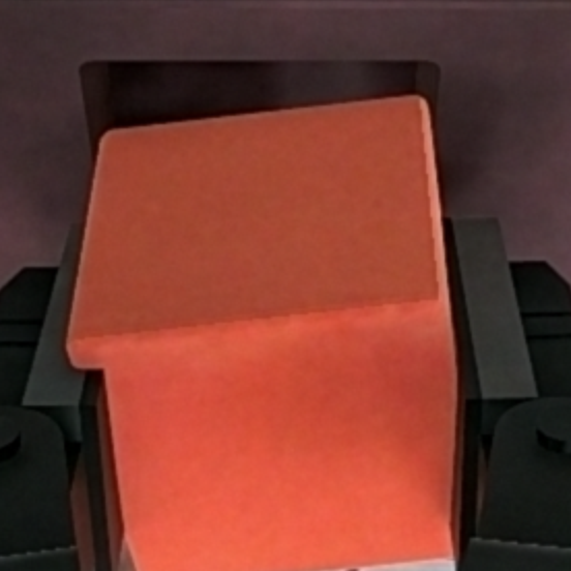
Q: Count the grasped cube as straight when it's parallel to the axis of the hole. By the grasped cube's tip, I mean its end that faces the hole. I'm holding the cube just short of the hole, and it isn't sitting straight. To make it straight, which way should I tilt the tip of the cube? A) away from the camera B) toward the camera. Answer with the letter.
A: B

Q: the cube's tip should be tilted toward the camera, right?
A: yes

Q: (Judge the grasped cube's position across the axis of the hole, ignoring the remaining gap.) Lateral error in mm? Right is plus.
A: 2.7 mm

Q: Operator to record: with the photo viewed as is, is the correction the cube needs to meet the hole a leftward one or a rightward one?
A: Leftward

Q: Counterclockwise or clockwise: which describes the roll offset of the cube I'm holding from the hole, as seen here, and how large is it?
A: Counterclockwise, 8.5°.

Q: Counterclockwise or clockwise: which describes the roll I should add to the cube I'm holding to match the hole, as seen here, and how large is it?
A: Clockwise, 8.5°.

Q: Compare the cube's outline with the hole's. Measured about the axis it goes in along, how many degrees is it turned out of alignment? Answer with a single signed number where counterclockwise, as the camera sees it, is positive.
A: +8.5 degrees

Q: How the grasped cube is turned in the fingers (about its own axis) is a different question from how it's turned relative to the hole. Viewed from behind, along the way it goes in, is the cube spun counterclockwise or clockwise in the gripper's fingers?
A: counterclockwise

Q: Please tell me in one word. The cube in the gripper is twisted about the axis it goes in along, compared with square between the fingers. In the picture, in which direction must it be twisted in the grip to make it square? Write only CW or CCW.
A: CW

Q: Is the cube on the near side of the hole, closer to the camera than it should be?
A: Yes
